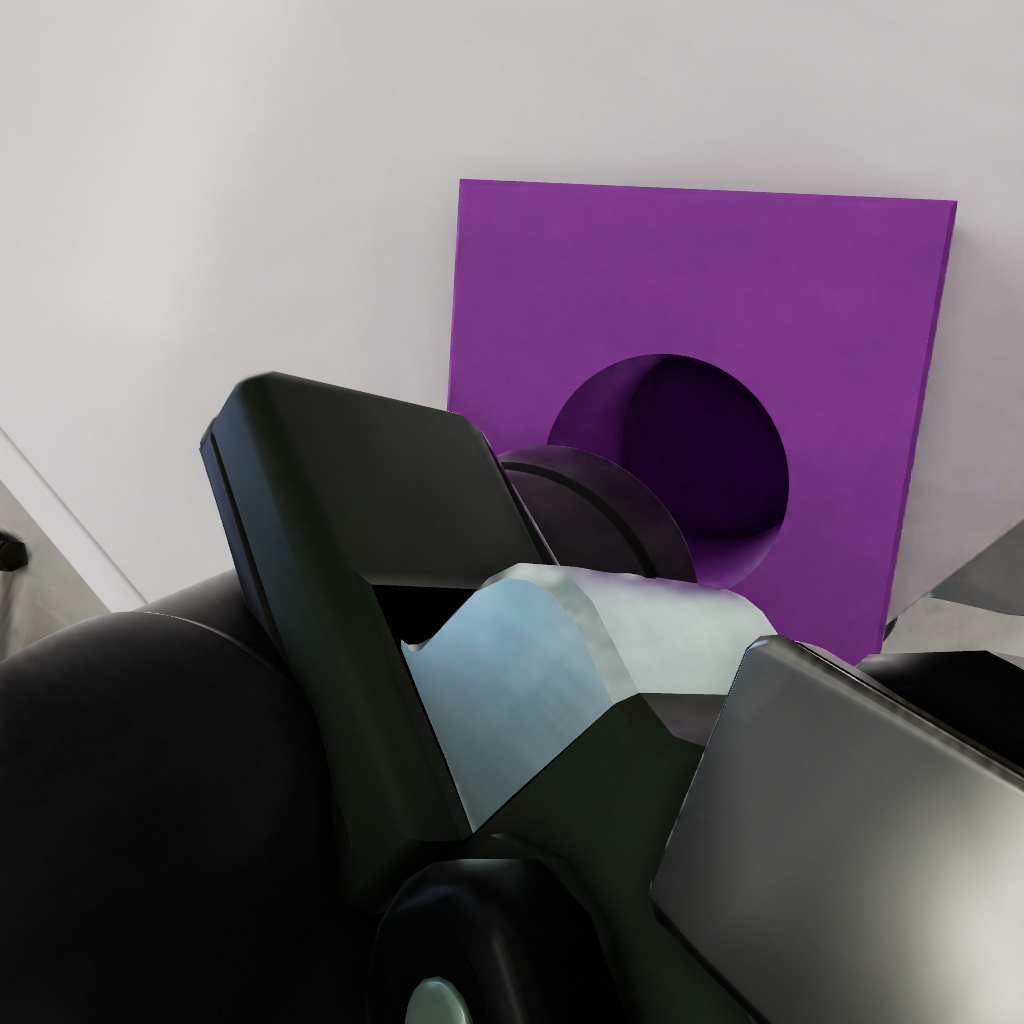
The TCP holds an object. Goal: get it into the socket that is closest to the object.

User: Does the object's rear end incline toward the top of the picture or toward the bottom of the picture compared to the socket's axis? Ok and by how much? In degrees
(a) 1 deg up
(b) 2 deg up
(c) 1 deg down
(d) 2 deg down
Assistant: d

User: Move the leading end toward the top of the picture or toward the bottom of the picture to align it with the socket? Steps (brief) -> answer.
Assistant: Leading end at [564, 584], socket at [660, 481]
Gap along the axis ≈ 25.2 mm
Pushed straight in, it lands at [629, 534]
Its miss has a component of 55.2 px toward the bottom of the picture
Scale that way ≈ 7.44 px/mm
Offset = 55.2 / 7.44 = 7.4 mm
Answer: Up

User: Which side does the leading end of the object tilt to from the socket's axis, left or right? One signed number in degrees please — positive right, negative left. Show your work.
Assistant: Leading end at [564, 584]
50 mm back along its center line: [270, 802]
If it were straight, that would be at [306, 784]
The difference has a component of 40.1 px left
At about 12.84 px/mm, that's 40.1 / 12.84 = 3.1 mm
Its rear end leans asin(3.1 / 50) = 4° that way, so its leading end points right
Answer: 4

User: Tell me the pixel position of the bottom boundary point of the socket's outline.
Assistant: [656, 603]

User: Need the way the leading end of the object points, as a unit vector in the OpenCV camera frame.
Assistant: [0.44, -0.23, 0.87]

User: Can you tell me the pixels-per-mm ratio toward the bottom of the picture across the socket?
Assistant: 7.6
